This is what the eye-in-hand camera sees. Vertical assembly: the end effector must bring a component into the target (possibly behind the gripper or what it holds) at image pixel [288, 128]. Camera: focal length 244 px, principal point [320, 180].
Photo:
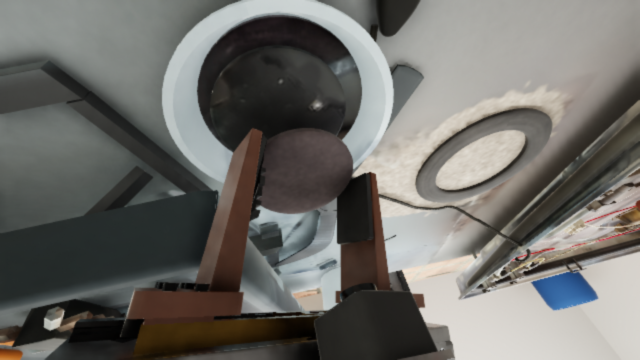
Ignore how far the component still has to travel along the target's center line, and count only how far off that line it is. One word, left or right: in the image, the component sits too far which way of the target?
right

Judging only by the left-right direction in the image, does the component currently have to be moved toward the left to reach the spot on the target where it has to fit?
Yes

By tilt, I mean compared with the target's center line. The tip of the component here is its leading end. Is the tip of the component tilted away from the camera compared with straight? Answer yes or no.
yes

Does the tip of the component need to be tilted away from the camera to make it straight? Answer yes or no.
no

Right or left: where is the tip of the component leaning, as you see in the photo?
left

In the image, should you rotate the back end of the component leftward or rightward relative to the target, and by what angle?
Leftward, 4°

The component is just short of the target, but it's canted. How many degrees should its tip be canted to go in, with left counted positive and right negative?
-4°

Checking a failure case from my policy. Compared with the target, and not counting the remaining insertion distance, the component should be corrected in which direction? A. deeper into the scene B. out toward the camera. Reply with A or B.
B

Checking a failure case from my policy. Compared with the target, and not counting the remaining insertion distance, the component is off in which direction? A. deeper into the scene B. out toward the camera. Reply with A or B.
A
